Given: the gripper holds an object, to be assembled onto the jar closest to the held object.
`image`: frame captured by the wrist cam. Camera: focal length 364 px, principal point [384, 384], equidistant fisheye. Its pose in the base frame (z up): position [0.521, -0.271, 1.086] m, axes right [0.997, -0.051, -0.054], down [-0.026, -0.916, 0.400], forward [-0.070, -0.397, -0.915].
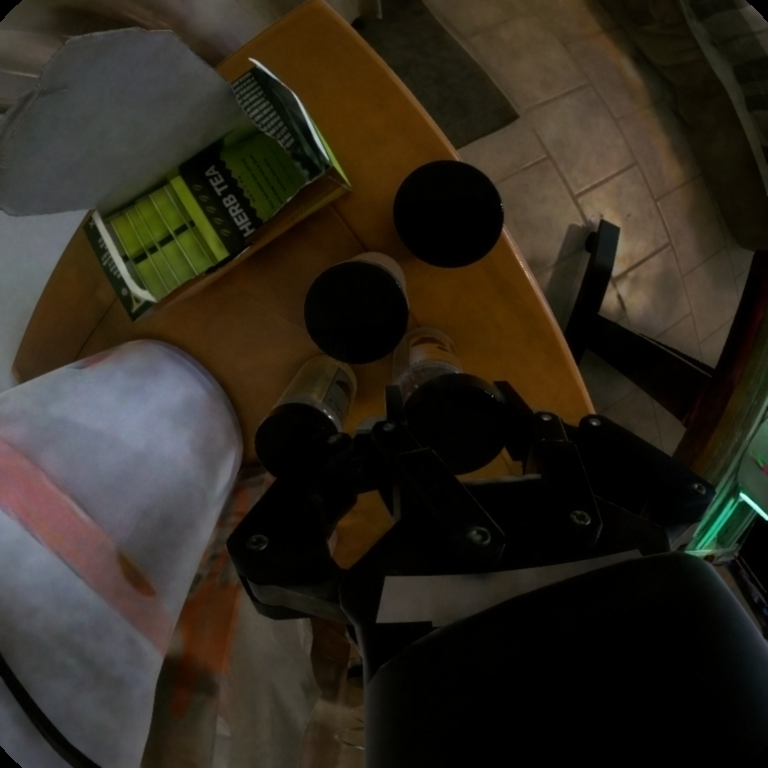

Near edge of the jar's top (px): [424, 366]
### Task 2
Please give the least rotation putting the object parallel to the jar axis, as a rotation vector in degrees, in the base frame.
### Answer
[-4, -1, 0]
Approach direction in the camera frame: [0.05, -0.40, 0.92]
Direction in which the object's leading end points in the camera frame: [0.03, -0.46, 0.89]
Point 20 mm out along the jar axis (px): [435, 425]
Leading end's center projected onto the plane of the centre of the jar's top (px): [447, 394]
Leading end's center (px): [453, 419]
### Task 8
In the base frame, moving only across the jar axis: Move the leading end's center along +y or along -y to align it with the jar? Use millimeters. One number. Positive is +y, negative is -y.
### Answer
-6
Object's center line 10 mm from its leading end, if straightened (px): [456, 431]
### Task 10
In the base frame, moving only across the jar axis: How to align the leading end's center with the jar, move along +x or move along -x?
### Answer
-x
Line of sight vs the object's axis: 34°
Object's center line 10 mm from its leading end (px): [456, 432]
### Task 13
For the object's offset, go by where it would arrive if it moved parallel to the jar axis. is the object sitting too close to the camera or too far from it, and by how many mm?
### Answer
too close to the camera, 5 mm
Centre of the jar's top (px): [432, 405]
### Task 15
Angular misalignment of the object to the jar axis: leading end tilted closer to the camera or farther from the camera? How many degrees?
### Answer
Closer, 4°
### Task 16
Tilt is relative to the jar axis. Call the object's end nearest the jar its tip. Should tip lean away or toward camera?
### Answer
away
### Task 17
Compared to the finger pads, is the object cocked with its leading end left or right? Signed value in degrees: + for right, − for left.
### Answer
3
